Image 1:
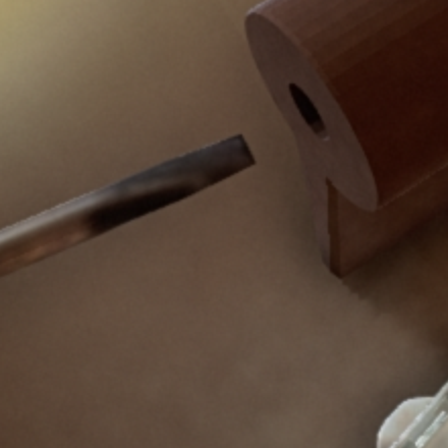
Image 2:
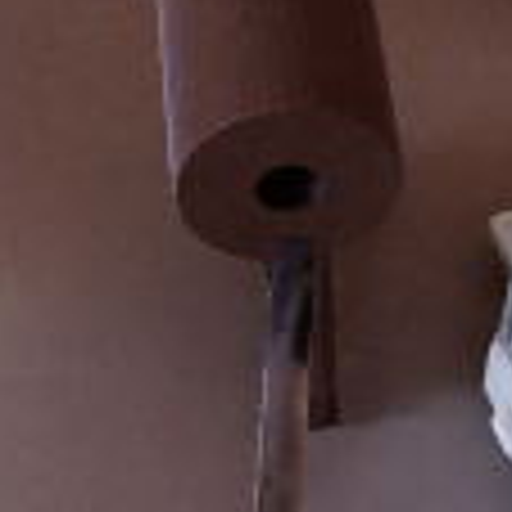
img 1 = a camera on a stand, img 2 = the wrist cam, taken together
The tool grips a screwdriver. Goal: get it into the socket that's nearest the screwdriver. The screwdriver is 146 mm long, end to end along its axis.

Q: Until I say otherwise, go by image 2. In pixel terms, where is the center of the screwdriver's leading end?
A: [296, 239]

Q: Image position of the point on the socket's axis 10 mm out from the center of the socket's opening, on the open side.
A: [297, 252]

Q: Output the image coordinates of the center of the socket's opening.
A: [289, 188]

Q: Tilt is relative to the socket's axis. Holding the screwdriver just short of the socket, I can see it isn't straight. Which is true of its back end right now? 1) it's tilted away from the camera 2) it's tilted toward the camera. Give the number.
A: 2

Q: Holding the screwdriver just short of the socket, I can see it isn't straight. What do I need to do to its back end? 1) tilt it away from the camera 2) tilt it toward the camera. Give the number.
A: 1

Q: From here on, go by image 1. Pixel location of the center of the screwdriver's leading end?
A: [248, 148]

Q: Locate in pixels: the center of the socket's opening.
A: [308, 111]

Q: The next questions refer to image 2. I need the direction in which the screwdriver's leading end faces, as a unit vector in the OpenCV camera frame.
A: [0.11, -0.69, 0.71]

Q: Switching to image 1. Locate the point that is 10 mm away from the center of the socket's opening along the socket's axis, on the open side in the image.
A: [235, 157]

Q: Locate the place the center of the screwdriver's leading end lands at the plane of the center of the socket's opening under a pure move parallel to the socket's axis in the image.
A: [308, 110]

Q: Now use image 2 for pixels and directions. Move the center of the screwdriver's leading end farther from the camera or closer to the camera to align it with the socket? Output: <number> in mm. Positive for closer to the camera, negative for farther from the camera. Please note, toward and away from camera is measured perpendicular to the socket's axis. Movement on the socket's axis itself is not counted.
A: -0.4

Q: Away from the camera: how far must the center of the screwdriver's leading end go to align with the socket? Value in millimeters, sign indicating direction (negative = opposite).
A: +0.4

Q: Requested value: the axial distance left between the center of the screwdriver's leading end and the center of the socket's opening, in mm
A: 8.2

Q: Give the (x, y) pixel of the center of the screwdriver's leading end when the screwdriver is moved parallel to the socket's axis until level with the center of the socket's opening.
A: [289, 186]
